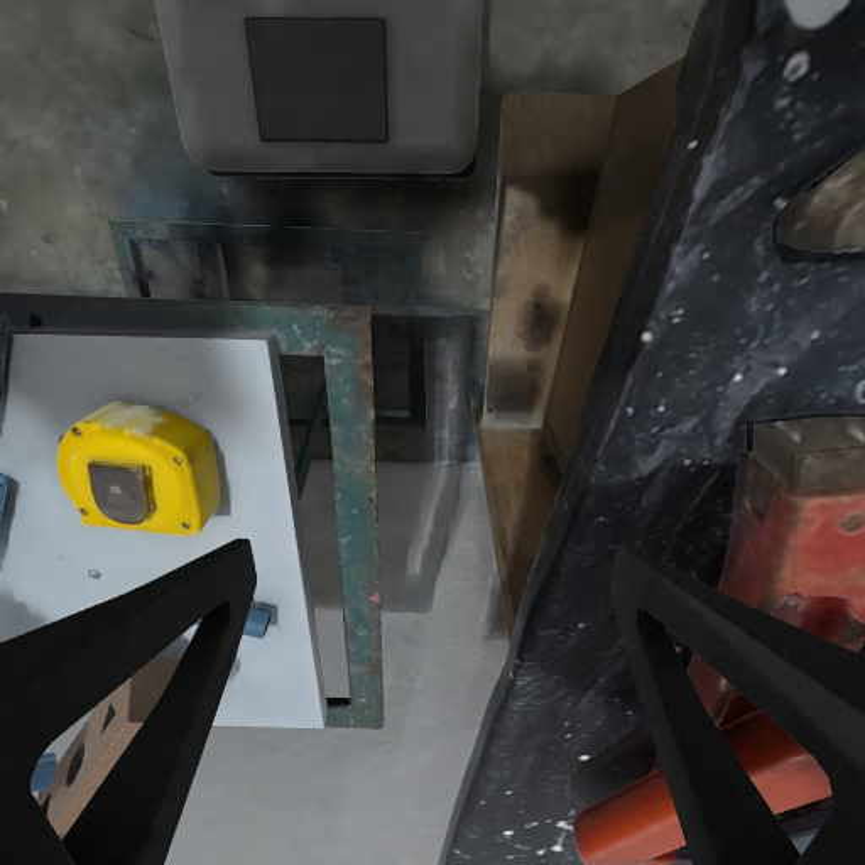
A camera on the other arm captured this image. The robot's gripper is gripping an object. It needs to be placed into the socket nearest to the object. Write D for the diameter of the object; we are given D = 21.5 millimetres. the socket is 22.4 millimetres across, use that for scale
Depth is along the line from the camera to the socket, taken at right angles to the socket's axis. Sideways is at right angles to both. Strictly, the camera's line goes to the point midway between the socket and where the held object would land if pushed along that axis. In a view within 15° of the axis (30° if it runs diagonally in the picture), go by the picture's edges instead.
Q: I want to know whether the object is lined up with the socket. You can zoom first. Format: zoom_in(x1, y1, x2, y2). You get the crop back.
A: zoom_in(0, 695, 170, 865)
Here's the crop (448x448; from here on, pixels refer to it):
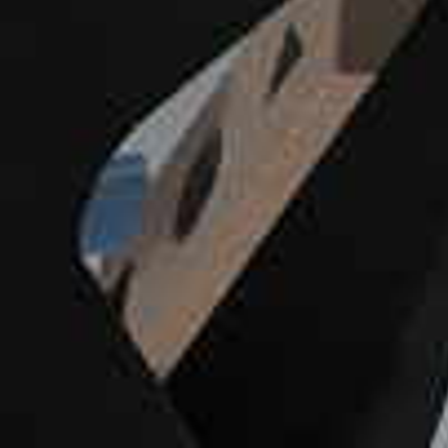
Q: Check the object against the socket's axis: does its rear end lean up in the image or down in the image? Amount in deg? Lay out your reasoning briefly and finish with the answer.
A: Leading end at (131, 199)
10 mm back along its center line: (84, 209)
If it were straight, that would be at (86, 200)
The difference has a component of 9.6 px down in the image
At about 5.05 px/mm, that's 9.6 / 5.05 = 1.9 mm
Its rear end leans asin(1.9 / 10) = 11° that way, so its leading end points up in the image
So: down, 11°
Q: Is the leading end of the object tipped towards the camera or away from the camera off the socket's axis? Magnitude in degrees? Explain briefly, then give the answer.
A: If it were straight, the object would be seen about 76° from end-on
It's seen about 71° from end-on
Its rear end leans 76 - 71 = 5° towards the camera, so its leading end points away from the camera
So: away, 5°
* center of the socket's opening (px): (198, 186)
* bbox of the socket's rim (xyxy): [176, 137, 219, 237]
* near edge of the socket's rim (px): (211, 185)
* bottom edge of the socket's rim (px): (180, 237)
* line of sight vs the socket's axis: 74°
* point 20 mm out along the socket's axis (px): (112, 187)
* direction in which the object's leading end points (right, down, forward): [0.59, 0.29, 0.75]
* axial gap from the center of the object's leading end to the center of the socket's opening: 14.3 mm
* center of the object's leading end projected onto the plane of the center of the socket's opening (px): (192, 197)
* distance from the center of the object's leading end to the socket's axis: 3.3 mm
